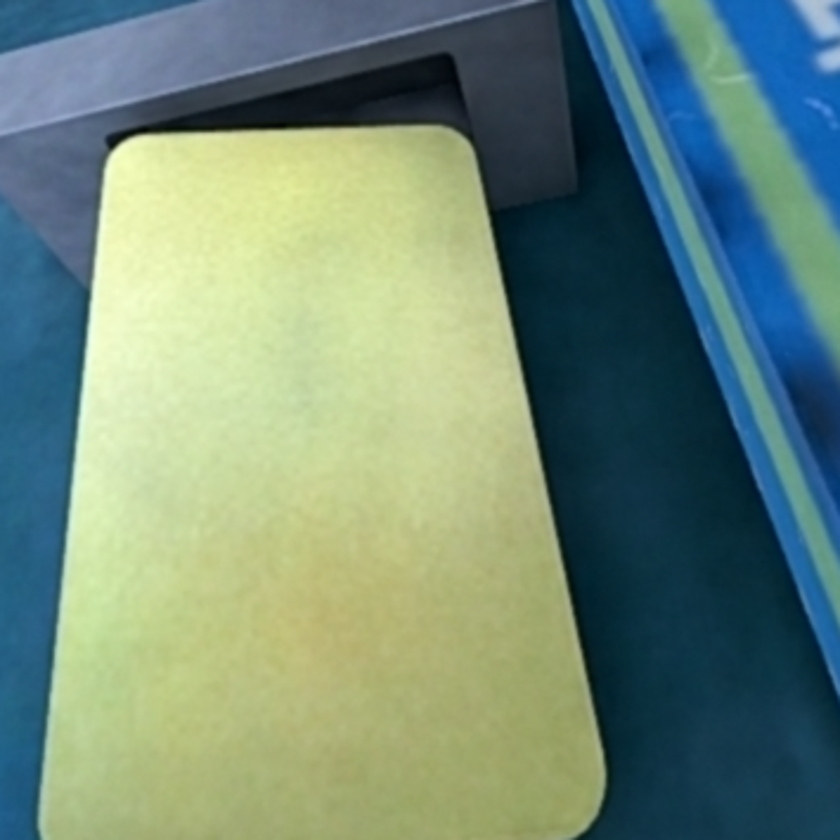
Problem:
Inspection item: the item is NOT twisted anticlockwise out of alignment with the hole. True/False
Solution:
True

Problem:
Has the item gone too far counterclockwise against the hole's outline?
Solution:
No

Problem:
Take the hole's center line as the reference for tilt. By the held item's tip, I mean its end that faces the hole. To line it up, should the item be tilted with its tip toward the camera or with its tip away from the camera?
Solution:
Tilt it 7° with its tip away from the camera.
